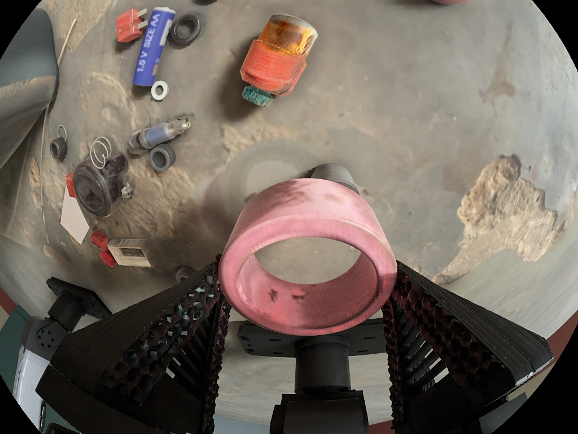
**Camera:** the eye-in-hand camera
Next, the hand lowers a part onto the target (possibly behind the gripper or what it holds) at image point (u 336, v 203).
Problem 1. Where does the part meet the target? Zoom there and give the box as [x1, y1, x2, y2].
[220, 130, 430, 340]
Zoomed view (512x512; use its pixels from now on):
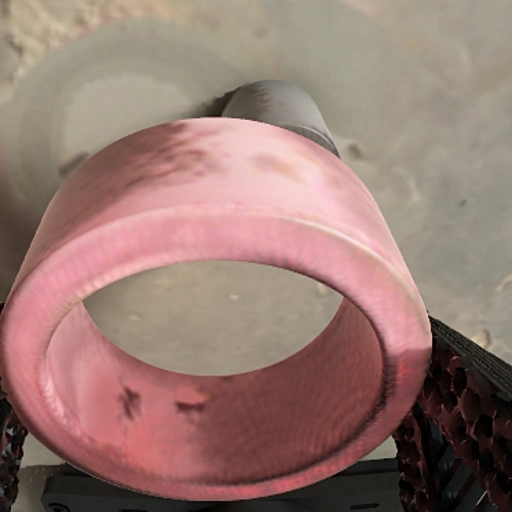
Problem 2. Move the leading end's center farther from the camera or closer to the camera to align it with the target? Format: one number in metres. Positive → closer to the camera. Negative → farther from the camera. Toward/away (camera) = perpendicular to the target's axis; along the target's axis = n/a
+0.0062
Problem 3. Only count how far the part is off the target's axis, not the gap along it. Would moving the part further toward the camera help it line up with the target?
Yes
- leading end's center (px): (212, 283)
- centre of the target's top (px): (283, 178)
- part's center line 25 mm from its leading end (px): (213, 380)
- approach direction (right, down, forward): [0.05, -0.54, 0.84]
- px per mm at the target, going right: 4.4
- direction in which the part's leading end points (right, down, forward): [0.06, -0.53, 0.85]
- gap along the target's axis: 0.0261 m
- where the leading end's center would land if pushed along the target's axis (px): (211, 210)
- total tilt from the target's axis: 1 deg
